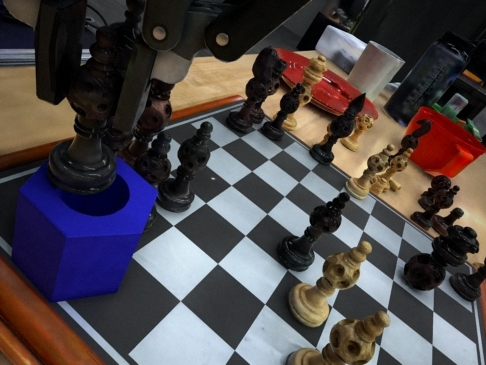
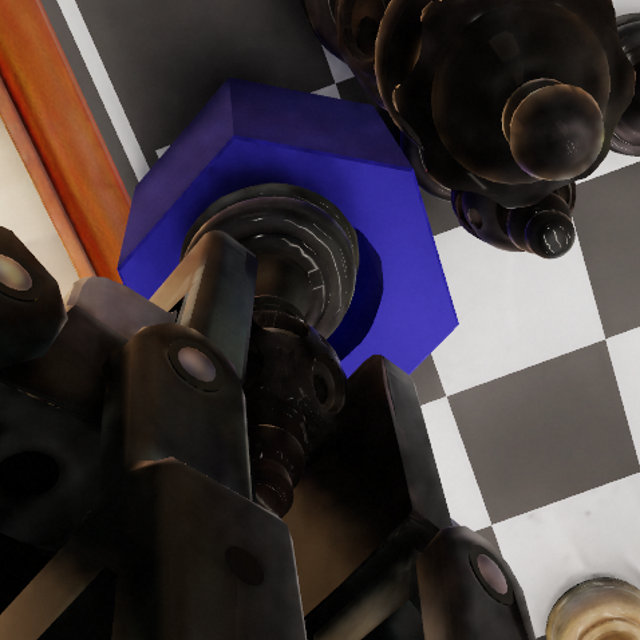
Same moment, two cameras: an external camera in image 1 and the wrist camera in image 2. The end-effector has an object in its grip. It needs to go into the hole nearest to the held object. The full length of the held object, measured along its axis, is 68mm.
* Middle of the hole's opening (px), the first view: [96, 190]
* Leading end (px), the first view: [84, 172]
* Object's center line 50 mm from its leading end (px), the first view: [99, 75]
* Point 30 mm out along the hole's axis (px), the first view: [111, 139]
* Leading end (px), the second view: [272, 267]
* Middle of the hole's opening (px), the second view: [293, 298]
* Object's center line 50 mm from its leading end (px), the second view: [265, 418]
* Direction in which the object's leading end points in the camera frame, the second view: [-0.03, -0.41, 0.91]
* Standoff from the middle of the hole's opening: 4.6 mm
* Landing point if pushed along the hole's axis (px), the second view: [270, 257]
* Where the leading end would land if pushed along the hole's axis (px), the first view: [82, 179]

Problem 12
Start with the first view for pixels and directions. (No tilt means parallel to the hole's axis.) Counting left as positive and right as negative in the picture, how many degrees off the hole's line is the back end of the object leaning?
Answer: 3°

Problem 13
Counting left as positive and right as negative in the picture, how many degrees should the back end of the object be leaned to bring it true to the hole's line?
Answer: -3°

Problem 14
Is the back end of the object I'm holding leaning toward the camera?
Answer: Yes.

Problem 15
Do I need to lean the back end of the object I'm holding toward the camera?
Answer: No.

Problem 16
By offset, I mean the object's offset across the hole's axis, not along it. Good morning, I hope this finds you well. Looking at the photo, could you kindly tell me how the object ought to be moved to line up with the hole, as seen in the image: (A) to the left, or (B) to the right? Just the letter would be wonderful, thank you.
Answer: B

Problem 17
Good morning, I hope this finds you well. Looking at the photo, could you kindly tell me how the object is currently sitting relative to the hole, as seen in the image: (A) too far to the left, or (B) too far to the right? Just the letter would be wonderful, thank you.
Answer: A

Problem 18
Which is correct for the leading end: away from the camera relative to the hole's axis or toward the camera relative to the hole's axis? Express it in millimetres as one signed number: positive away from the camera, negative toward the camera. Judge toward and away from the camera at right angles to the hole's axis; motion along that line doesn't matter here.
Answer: 4.9

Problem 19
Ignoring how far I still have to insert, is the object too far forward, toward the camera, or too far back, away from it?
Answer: It's too far back.

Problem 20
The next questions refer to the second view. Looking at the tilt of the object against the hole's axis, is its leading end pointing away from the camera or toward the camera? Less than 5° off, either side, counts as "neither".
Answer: neither

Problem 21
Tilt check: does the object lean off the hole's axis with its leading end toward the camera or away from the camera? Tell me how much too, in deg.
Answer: 0°
